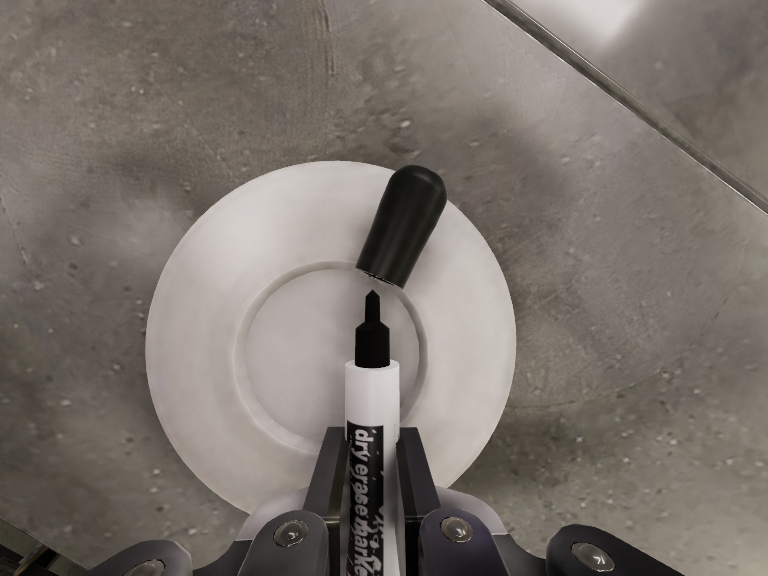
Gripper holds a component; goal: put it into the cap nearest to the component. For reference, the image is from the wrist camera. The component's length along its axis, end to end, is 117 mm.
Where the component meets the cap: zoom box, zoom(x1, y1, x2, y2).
zoom(260, 230, 440, 410)
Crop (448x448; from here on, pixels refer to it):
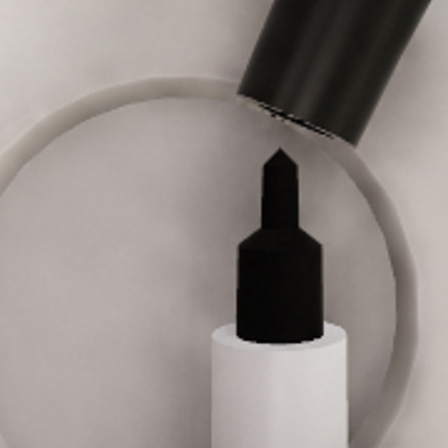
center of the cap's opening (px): [295, 121]
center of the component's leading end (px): [280, 147]
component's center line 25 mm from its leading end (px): [279, 368]
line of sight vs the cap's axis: 87°
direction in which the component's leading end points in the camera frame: [0.00, -1.00, 0.00]
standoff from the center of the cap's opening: 0.38 cm
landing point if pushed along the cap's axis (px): [294, 116]
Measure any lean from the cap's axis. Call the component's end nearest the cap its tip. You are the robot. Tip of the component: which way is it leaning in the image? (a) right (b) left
b
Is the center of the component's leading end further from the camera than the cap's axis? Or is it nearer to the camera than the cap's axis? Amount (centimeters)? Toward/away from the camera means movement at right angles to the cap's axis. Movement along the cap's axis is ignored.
Unclear from this view: probably between 2.30 cm nearer and 0.30 cm further. I'd look again from closer, or from another side.
